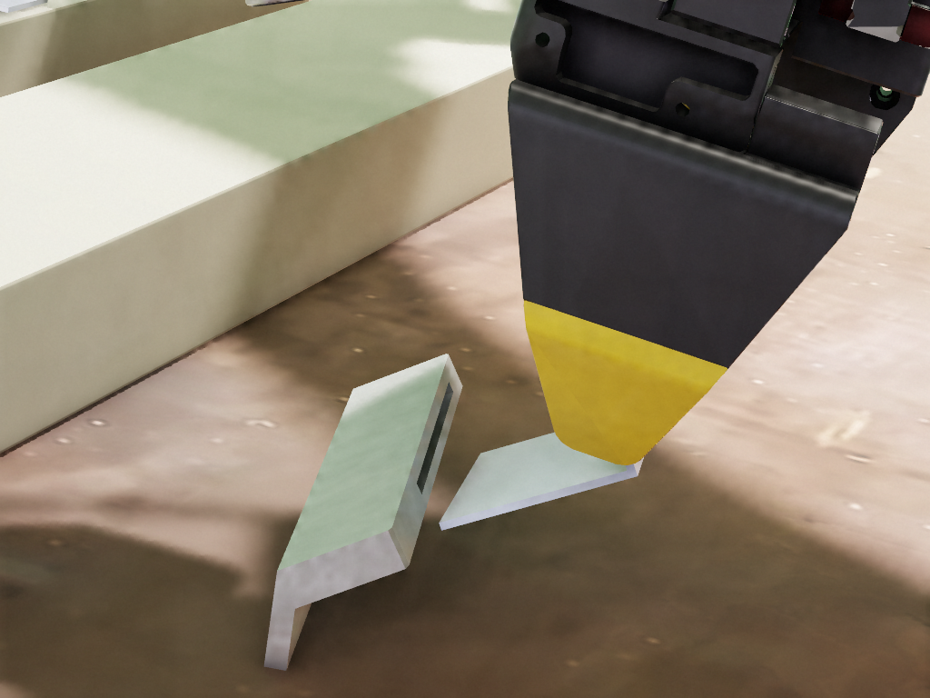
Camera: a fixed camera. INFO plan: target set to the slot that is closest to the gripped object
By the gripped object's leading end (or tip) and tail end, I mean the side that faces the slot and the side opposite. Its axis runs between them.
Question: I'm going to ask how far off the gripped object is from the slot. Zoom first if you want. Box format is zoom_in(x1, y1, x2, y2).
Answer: zoom_in(330, 308, 720, 698)
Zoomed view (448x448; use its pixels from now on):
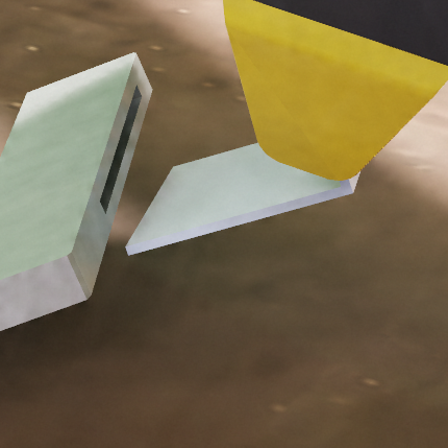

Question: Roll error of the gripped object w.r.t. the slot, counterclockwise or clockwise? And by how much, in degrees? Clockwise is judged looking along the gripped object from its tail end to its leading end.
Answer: 8 deg clockwise

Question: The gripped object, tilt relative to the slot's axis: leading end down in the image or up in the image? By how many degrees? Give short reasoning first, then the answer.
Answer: Leading end at [151, 208]
20 mm back along its center line: [264, 175]
If it were straight, that would be at [261, 168]
The difference has a component of 7.7 px down in the image
At about 6.03 px/mm, that's 7.7 / 6.03 = 1.3 mm
Its tail end leans asin(1.3 / 20) = 4° that way, so its leading end points up in the image
=> 4 deg up

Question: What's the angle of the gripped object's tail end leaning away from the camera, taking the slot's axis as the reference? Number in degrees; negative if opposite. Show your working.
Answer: If it were straight, the gripped object would be seen about 77° from end-on
It's seen about 78° from end-on
Its tail end leans 78 - 77 = 1° farther from the camera, so its leading end points closer to the camera
=> 1

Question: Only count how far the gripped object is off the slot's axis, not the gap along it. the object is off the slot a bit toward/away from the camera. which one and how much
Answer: toward, 3.0 mm

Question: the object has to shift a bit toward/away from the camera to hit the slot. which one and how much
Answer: away, 3.0 mm

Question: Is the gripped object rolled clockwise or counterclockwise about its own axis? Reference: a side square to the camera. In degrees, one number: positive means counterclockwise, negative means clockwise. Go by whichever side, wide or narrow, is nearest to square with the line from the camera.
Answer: 11
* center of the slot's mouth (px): [121, 146]
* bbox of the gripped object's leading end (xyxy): [125, 166, 175, 255]
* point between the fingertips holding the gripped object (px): [328, 128]
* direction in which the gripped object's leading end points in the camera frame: [-0.94, 0.28, 0.19]
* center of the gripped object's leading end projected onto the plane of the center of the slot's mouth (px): [141, 212]
